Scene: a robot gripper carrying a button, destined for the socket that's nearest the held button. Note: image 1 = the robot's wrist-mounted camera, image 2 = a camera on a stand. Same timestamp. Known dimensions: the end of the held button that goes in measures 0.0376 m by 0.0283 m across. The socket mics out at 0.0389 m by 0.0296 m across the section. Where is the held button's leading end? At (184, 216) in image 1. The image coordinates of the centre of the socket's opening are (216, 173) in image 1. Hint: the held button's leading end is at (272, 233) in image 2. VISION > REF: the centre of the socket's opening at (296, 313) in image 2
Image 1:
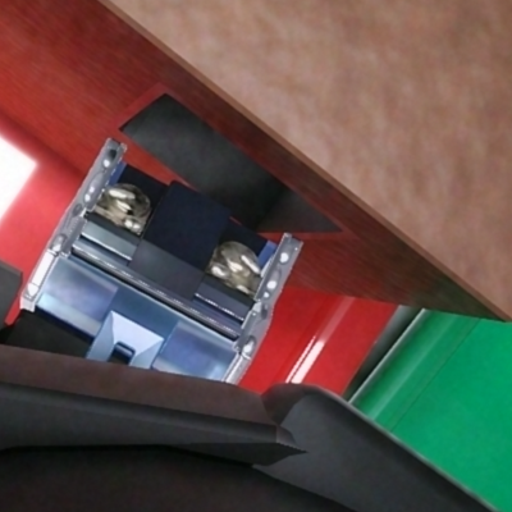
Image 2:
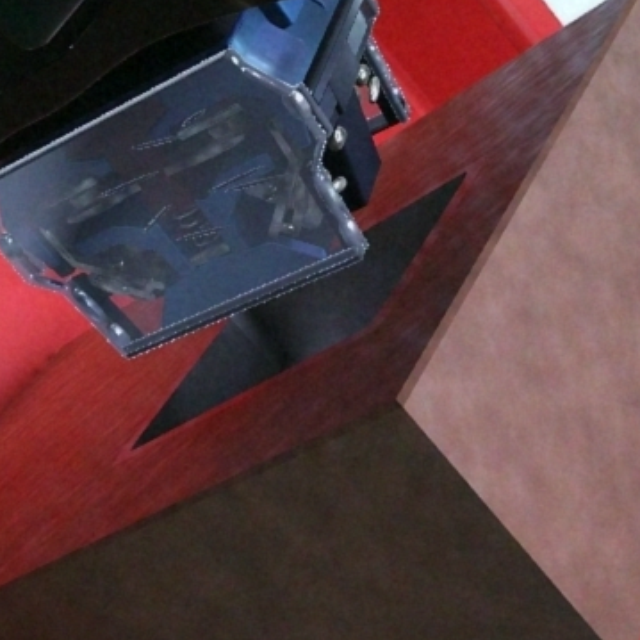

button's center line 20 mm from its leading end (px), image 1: (120, 339)
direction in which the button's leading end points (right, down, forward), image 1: [0.46, -0.86, 0.20]
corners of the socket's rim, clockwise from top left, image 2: (240, 303), (471, 167), (370, 325), (125, 454)
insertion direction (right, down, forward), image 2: [0.63, 0.72, 0.29]
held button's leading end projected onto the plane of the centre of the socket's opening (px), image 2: (324, 294)
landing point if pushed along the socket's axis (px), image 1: (219, 168)

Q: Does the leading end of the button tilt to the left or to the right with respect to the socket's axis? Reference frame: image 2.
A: left

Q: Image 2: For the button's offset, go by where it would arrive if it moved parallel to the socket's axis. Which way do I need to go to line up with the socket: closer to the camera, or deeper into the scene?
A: Deeper into the scene.

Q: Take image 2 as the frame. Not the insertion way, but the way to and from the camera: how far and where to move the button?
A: 2.0 mm farther from the camera

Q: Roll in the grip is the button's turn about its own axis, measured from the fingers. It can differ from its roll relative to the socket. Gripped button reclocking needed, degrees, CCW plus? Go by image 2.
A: -6°

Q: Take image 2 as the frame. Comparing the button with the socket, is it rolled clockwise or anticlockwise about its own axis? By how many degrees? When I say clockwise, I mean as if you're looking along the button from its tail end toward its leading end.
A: anticlockwise, 9°

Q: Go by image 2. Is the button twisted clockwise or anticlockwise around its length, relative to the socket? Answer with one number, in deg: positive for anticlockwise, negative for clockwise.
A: 9

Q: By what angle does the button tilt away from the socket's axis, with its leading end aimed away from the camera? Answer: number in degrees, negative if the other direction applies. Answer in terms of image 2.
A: 11

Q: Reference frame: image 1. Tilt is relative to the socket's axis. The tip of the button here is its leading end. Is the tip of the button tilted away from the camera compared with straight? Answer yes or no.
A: yes

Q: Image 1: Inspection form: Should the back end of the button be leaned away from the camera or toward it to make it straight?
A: The back end should be leaned 9° away from the camera.
